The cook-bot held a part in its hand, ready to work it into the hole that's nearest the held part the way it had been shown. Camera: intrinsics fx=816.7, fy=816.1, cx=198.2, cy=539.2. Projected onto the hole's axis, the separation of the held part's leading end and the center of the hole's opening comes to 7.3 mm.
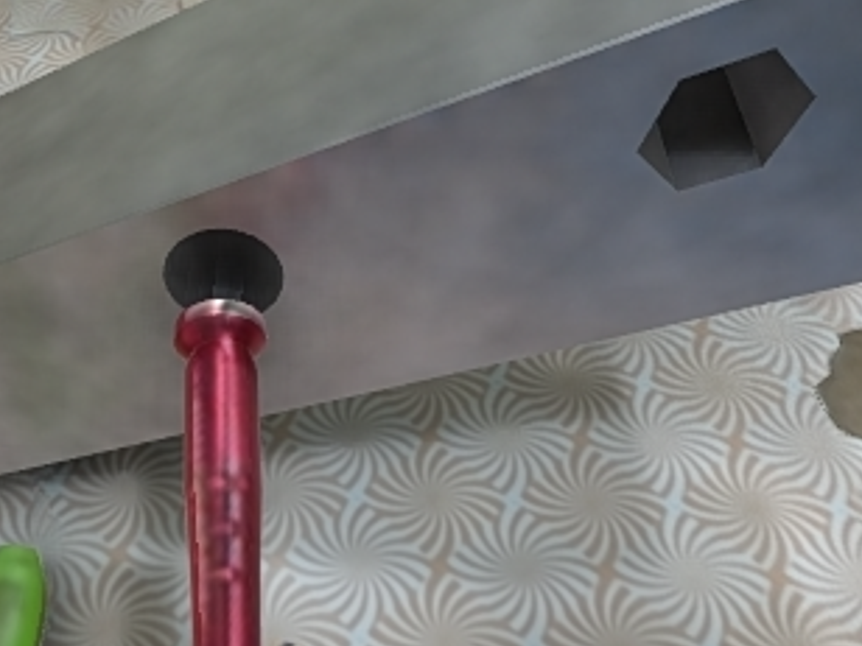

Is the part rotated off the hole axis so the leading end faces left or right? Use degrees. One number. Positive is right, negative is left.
-6
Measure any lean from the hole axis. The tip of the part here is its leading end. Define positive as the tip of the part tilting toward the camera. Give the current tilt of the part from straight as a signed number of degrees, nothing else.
6
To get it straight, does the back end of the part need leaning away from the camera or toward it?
Toward the camera
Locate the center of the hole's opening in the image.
[223, 278]
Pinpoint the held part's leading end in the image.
[219, 324]
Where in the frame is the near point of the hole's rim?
[228, 228]
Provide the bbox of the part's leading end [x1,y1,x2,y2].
[174, 293, 265, 351]
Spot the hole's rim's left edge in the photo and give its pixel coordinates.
[162, 272]
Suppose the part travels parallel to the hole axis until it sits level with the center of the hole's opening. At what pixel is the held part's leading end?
[223, 288]
